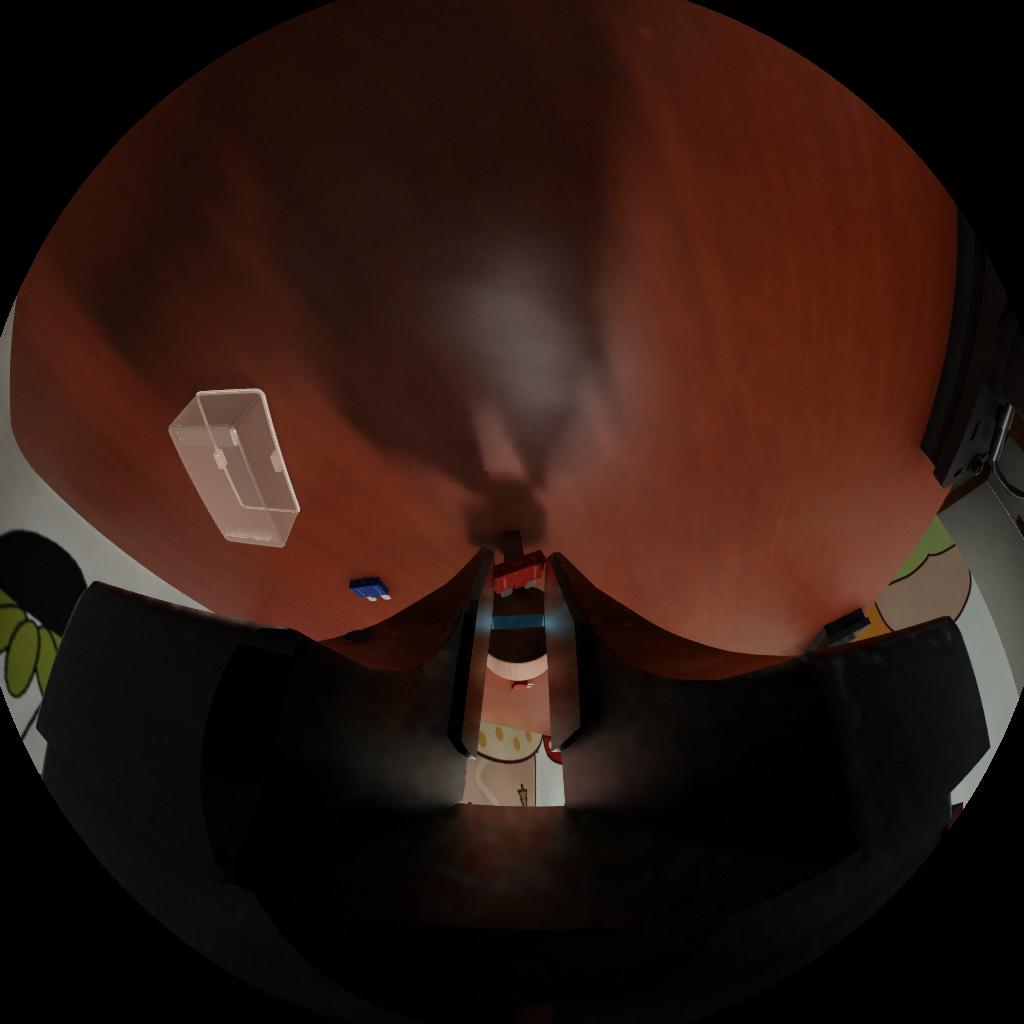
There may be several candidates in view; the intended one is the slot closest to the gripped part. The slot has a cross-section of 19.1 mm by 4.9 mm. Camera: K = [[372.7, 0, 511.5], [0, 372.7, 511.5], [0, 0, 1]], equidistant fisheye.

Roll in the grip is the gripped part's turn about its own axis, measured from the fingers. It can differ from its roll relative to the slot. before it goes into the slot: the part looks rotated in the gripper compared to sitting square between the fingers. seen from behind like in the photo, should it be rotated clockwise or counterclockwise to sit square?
clockwise
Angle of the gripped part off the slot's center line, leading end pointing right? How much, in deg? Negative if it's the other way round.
-1
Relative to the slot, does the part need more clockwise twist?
Yes.
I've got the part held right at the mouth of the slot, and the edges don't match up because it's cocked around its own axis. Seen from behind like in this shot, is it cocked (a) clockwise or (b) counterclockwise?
b
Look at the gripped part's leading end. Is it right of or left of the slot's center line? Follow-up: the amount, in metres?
right, 0.0005 m
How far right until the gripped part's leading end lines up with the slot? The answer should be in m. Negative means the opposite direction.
-0.0005
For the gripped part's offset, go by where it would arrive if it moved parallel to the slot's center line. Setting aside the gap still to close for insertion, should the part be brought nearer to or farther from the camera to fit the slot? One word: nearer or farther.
nearer
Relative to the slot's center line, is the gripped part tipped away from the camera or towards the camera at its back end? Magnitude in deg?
towards, 1 deg
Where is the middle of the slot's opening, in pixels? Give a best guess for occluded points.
x=517, y=621
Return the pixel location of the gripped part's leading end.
x=518, y=591
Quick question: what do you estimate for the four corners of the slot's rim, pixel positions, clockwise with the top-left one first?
x=491, y=617, x=543, y=614, x=544, y=626, x=491, y=629
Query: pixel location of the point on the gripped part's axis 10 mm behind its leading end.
x=518, y=578
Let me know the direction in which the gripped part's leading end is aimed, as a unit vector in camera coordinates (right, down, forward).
[0.01, 0.66, 0.75]
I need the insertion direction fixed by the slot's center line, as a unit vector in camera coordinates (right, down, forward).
[0.03, 0.66, 0.75]
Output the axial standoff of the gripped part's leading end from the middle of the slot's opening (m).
0.0003 m
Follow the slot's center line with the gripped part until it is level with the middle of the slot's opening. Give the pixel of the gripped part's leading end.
x=518, y=591
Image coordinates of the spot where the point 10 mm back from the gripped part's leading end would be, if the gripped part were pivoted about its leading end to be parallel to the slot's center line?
x=517, y=577
